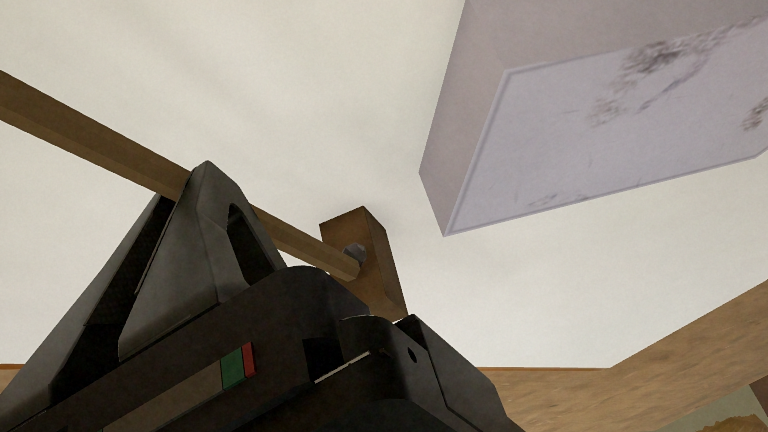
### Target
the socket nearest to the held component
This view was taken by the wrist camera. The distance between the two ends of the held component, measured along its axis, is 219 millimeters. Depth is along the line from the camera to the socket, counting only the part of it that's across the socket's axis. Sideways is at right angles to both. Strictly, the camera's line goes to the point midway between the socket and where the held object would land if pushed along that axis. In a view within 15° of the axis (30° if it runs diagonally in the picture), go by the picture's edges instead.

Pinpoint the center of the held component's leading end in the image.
(349, 269)
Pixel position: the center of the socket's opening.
(353, 256)
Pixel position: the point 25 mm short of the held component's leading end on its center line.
(315, 252)
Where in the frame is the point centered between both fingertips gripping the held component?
(199, 190)
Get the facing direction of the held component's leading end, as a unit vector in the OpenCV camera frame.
[0.42, 0.30, 0.86]
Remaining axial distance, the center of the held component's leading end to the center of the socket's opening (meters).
0.006 m
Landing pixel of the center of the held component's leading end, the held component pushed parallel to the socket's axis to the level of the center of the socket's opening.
(355, 275)
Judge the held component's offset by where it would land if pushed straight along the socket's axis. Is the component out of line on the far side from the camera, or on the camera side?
On the camera side, 6 mm.
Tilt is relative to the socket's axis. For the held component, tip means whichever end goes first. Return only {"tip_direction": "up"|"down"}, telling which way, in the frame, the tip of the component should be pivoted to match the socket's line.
{"tip_direction": "down"}
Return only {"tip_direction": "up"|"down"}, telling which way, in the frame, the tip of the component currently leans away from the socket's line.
{"tip_direction": "up"}
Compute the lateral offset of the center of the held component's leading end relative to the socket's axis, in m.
0.008 m
